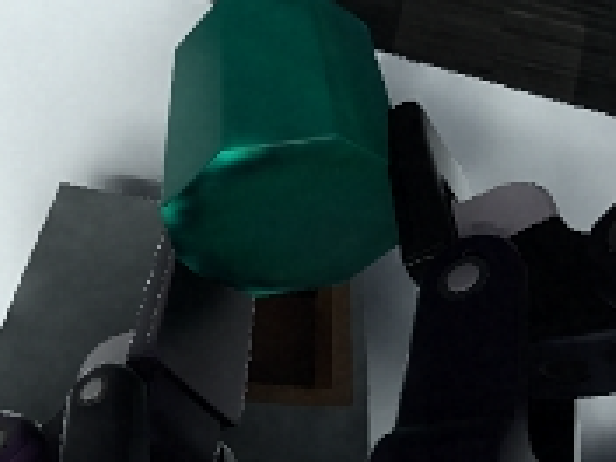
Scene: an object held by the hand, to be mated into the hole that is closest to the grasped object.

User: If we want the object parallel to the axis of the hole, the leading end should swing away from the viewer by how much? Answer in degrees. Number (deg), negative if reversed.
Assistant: -7
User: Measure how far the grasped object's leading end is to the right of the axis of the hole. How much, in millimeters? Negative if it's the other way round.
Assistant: 3.7
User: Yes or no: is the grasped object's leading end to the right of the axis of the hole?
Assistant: yes
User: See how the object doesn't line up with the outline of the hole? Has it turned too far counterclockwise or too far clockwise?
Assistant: counterclockwise
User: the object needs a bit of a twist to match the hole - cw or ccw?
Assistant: cw
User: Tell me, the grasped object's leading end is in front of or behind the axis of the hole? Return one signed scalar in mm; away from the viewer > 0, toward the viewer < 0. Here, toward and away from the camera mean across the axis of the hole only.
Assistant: -1.0
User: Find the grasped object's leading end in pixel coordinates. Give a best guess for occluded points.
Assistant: (289, 205)
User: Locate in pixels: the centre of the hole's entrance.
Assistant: (249, 305)
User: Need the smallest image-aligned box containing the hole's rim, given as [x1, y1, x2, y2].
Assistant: [149, 227, 332, 391]
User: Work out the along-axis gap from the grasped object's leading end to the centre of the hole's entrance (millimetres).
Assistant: 37.8
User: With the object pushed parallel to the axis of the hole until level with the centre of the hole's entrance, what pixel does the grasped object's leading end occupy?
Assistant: (263, 312)
